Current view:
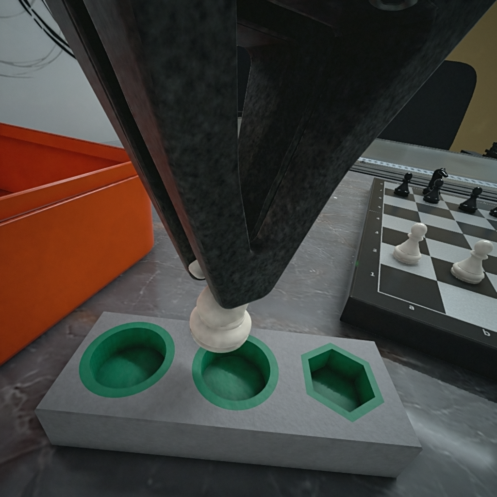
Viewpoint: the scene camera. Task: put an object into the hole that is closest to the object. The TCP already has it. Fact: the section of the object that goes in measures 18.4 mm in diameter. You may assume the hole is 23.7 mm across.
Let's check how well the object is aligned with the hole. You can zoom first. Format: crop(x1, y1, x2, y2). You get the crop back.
crop(100, 280, 290, 470)
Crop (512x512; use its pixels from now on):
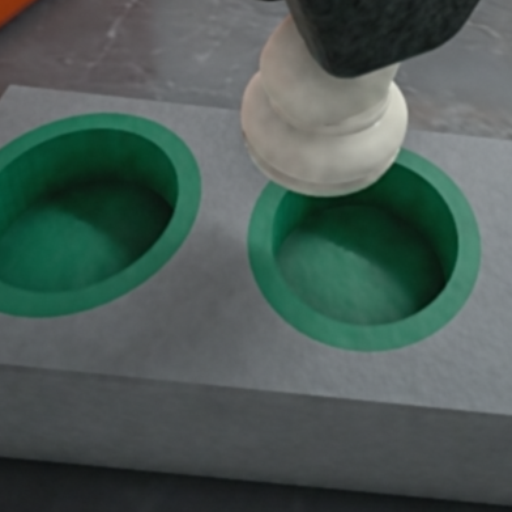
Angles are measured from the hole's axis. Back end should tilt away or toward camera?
toward
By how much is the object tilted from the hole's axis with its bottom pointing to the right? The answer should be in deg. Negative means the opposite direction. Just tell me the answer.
-3
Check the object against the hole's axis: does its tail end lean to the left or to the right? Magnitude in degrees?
3° right
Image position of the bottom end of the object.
(321, 137)
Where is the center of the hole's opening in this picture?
(365, 231)
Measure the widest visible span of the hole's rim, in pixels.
189
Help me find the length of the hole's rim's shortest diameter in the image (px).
167
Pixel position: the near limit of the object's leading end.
(310, 200)
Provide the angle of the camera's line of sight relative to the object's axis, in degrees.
45
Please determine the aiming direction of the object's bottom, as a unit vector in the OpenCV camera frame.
[-0.17, 0.87, 0.47]
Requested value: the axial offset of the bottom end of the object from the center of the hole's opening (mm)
16.6
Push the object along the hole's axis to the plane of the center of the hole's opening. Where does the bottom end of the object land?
(313, 229)
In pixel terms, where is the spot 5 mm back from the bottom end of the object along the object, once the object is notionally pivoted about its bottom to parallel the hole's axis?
(324, 105)
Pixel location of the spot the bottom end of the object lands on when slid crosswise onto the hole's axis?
(379, 140)
